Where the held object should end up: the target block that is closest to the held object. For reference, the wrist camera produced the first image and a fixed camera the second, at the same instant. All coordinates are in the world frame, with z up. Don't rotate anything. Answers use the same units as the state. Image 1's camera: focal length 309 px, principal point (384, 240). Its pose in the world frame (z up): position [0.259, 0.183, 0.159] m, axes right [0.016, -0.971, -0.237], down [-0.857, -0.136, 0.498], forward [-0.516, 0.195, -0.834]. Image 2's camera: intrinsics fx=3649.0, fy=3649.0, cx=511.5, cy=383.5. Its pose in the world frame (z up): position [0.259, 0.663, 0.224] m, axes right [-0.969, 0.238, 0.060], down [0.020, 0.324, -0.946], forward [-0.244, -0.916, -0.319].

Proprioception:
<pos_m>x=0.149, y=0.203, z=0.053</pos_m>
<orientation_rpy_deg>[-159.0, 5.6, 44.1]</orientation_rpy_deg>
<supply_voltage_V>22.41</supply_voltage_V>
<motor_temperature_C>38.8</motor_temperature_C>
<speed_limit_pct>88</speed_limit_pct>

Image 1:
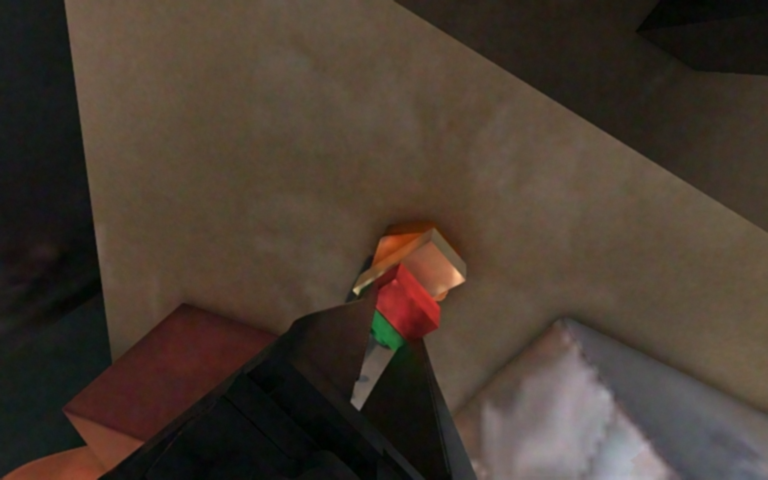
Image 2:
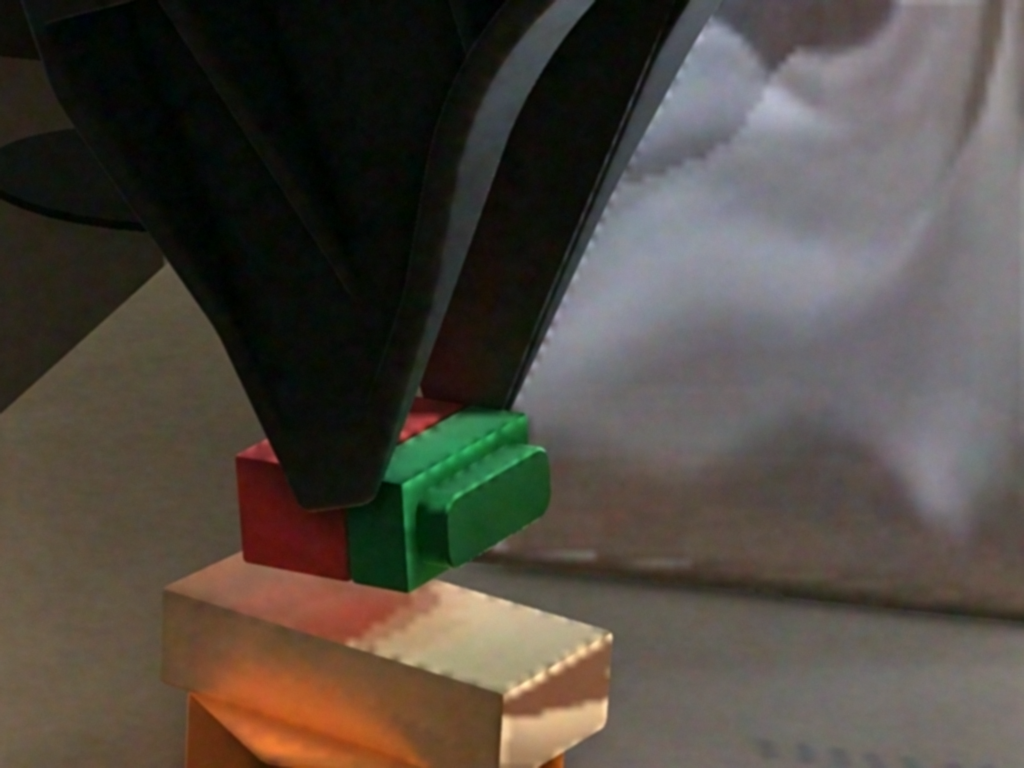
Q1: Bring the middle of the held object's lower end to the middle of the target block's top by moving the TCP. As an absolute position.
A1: x=0.149, y=0.202, z=0.043
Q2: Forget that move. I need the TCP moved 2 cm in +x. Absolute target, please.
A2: x=0.169, y=0.203, z=0.053
